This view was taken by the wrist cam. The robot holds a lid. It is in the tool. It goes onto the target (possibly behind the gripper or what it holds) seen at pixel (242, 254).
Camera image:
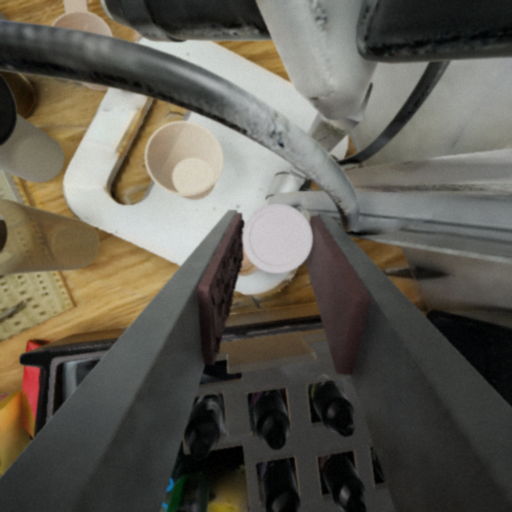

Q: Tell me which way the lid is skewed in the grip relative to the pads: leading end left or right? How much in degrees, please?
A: 1° left

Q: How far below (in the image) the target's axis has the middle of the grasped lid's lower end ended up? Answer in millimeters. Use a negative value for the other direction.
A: -3.7

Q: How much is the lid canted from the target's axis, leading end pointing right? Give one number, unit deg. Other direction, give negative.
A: +7

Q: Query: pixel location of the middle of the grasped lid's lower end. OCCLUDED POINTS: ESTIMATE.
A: (276, 240)

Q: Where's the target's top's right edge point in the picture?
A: (264, 254)

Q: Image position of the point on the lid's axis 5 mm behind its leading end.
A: (277, 238)

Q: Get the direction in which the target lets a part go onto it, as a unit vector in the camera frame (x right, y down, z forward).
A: [-0.09, 0.03, 1.00]

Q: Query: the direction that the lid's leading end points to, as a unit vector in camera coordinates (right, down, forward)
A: [0.03, 0.09, 1.00]

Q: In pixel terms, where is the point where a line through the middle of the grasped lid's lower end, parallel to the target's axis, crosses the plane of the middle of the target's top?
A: (264, 246)

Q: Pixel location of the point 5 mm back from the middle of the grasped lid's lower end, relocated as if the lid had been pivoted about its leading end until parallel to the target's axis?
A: (279, 239)
